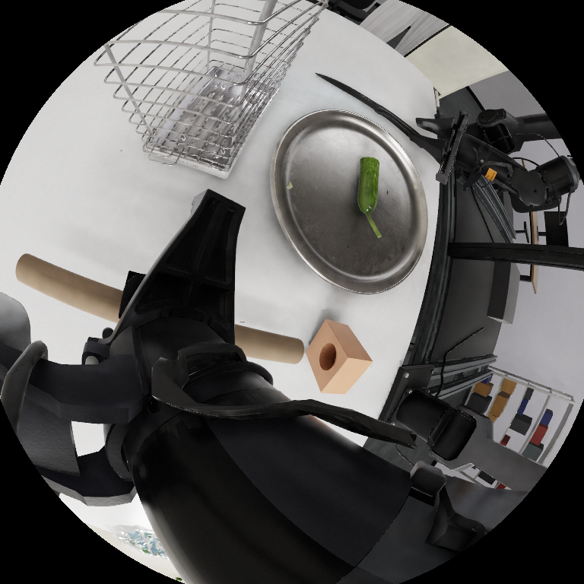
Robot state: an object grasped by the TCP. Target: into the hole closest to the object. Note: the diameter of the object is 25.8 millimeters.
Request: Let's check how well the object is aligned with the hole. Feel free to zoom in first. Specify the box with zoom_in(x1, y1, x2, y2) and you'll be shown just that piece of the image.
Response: zoom_in(230, 310, 370, 450)
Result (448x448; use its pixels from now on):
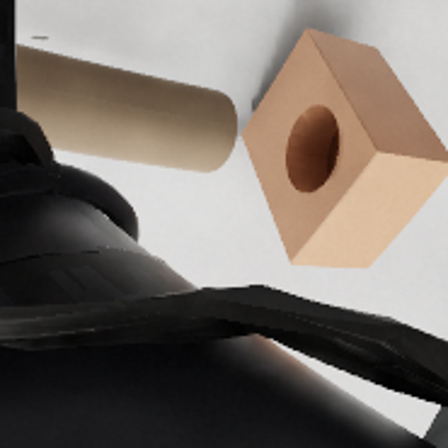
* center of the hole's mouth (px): (311, 148)
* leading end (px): (217, 132)
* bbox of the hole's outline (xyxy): [285, 104, 339, 193]
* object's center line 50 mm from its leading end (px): (65, 104)
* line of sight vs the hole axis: 55 degrees
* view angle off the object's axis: 57 degrees
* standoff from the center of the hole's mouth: 33.3 mm
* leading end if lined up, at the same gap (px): (222, 132)
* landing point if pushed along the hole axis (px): (305, 149)
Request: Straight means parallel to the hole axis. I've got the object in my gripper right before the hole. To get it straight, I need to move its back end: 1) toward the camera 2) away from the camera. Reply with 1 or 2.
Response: 2
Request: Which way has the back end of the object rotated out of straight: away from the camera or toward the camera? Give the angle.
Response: Toward the camera, 6°
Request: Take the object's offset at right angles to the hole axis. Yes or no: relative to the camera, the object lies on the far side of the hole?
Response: Yes
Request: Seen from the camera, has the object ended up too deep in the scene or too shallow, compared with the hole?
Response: Too deep
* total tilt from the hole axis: 6 degrees
